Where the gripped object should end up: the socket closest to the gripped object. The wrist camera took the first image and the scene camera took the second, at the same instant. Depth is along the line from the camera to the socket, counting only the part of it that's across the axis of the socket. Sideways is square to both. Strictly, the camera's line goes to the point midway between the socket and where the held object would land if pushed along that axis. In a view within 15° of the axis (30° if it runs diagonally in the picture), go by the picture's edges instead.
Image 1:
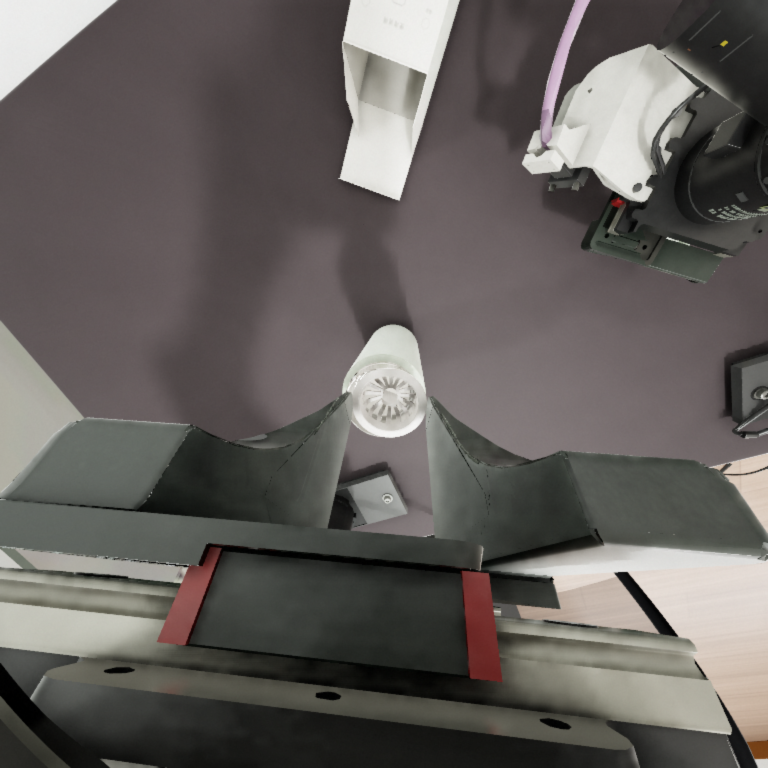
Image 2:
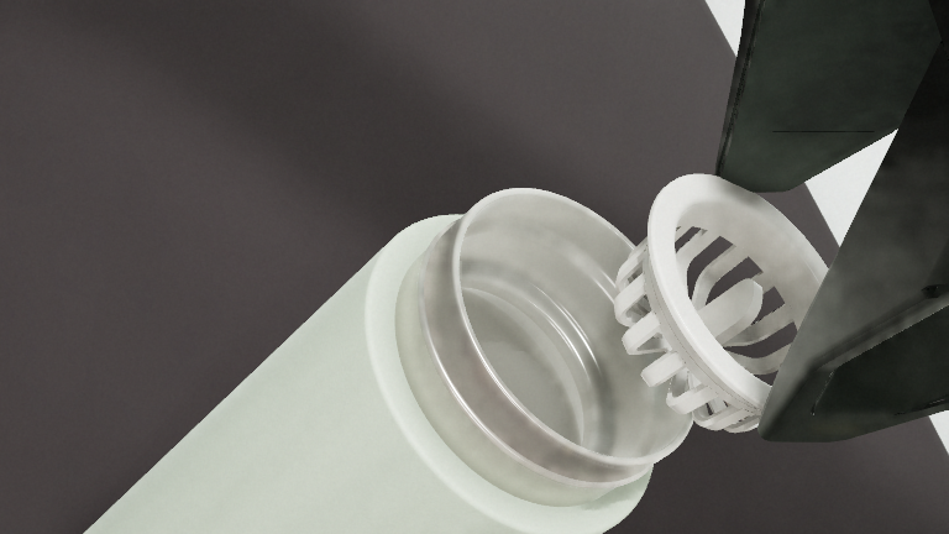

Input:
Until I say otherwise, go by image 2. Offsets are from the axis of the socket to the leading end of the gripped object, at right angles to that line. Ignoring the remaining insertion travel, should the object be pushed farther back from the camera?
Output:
No.
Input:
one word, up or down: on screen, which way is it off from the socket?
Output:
down
